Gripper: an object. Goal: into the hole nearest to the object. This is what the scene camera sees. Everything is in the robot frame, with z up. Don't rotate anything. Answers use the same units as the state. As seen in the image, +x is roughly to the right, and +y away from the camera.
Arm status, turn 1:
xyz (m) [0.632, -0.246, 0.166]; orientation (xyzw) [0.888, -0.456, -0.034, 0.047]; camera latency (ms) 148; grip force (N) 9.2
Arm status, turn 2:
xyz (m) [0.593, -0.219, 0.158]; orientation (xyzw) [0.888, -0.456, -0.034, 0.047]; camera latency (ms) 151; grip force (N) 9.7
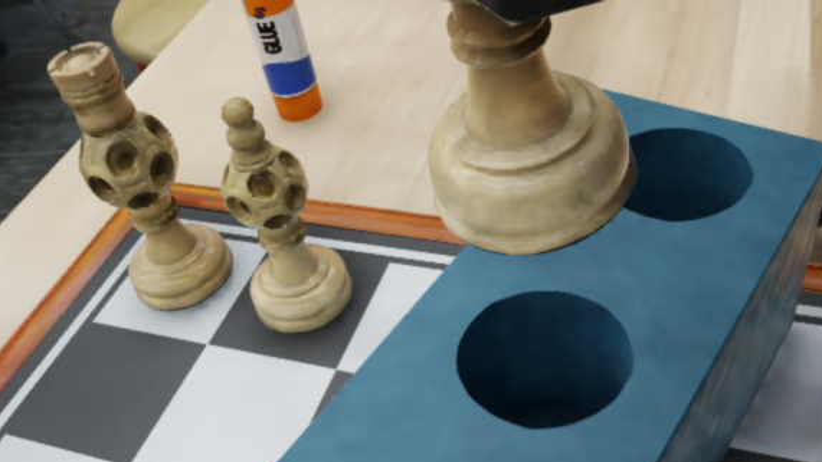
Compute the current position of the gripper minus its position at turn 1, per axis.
[-0.039, 0.027, -0.008]
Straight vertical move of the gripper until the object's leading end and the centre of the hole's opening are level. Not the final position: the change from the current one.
[0.000, 0.000, -0.036]
